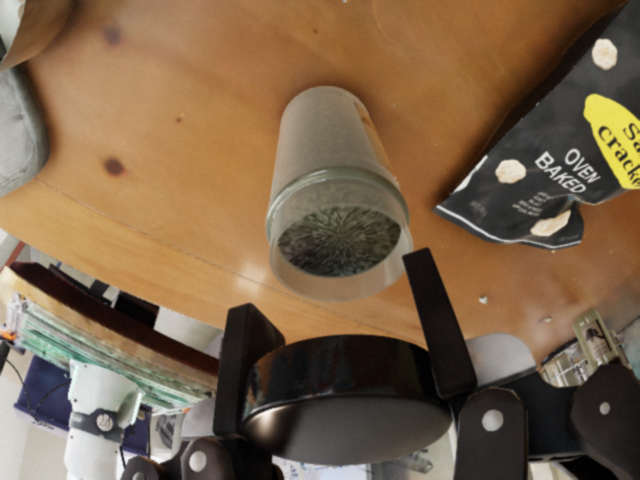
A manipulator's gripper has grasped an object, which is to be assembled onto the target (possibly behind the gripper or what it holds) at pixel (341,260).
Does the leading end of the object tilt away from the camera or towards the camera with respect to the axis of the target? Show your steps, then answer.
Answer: If it were straight, the object would be seen about 71° from end-on
It's seen about 62° from end-on
Its tail end leans 71 - 62 = 9° towards the camera, so its leading end points away from the camera
Final answer: away
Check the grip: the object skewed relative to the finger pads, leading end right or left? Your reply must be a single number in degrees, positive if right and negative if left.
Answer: 1
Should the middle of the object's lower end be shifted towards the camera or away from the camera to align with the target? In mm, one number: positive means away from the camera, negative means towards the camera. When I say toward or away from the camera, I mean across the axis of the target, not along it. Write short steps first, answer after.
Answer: Leading end at (345, 391), target at (341, 260)
Gap along the axis ≈ 34.6 mm
Pushed straight on, it lands at (335, 276)
Its miss has a component of 15.0 px away from the camera
Scale that way ≈ 2.3 px/mm
Offset = 15.0 / 2.3 = 6.5 mm
Final answer: -6.5
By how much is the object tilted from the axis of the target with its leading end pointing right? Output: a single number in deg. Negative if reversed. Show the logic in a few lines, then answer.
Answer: Leading end at (345, 391)
10 mm back along its center line: (346, 431)
If it were straight, that would be at (349, 432)
The difference has a component of 1.9 px left
At about 4.69 px/mm, that's 1.9 / 4.69 = 0.4 mm
Its tail end leans asin(0.4 / 10) = 2° that way, so its leading end points right
Final answer: 2
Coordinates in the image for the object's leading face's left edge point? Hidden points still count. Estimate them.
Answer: (251, 393)
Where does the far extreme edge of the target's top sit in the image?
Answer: (345, 302)
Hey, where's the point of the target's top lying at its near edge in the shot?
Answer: (336, 202)
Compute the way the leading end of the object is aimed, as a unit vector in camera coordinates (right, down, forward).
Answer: [0.02, -0.58, 0.82]
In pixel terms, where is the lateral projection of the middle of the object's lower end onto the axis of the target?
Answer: (355, 380)
